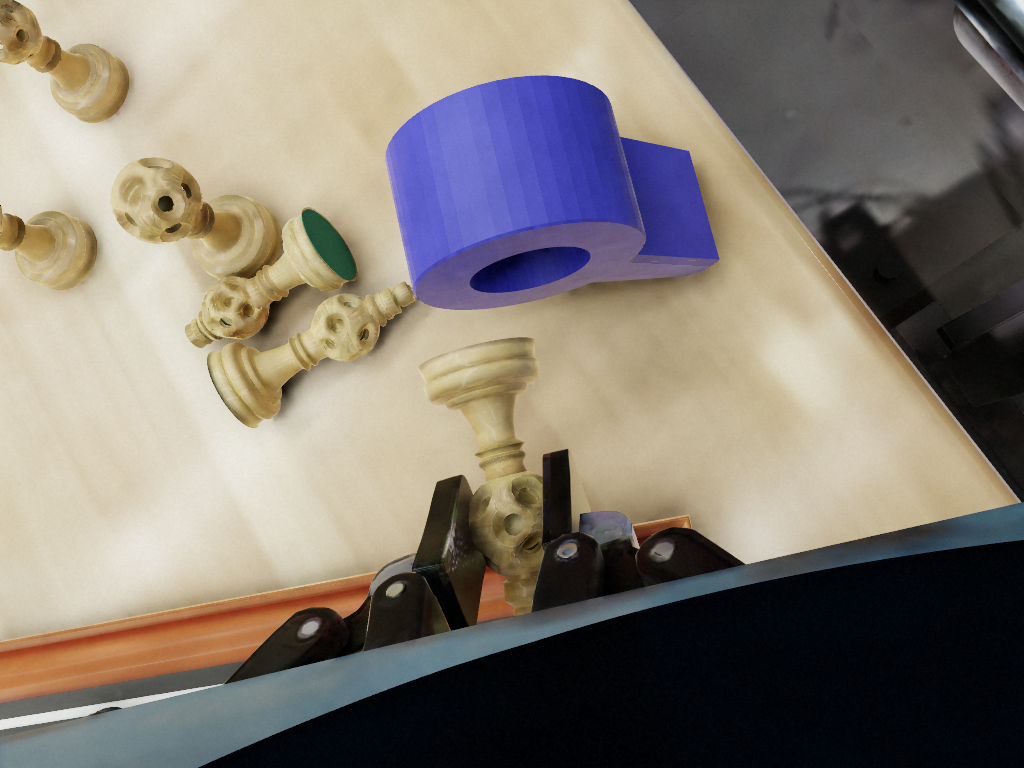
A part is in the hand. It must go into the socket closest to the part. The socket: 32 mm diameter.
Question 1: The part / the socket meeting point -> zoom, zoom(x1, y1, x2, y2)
zoom(170, 218, 720, 768)
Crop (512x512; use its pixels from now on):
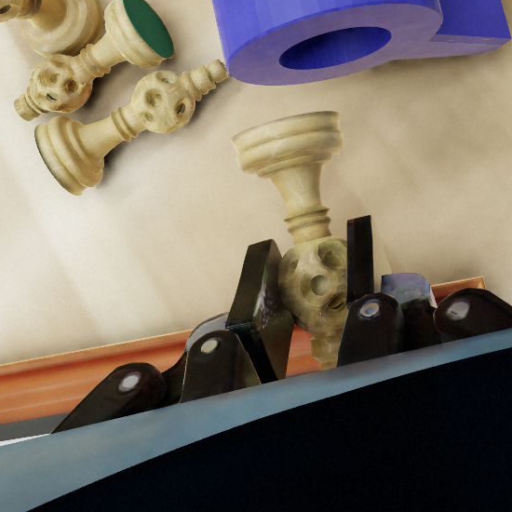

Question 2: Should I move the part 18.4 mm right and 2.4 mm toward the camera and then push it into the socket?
Yes. It's already straight, so go ahead.
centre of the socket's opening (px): (335, 49)
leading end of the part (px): (285, 128)
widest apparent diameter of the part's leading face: 113 px
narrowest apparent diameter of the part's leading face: 20 px
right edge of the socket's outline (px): (391, 36)
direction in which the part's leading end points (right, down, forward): [-0.24, -0.96, 0.13]
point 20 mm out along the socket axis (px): (351, 118)
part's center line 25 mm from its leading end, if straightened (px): (304, 216)
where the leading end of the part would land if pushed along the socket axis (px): (271, 66)
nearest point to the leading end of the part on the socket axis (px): (350, 111)
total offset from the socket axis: 18.6 mm
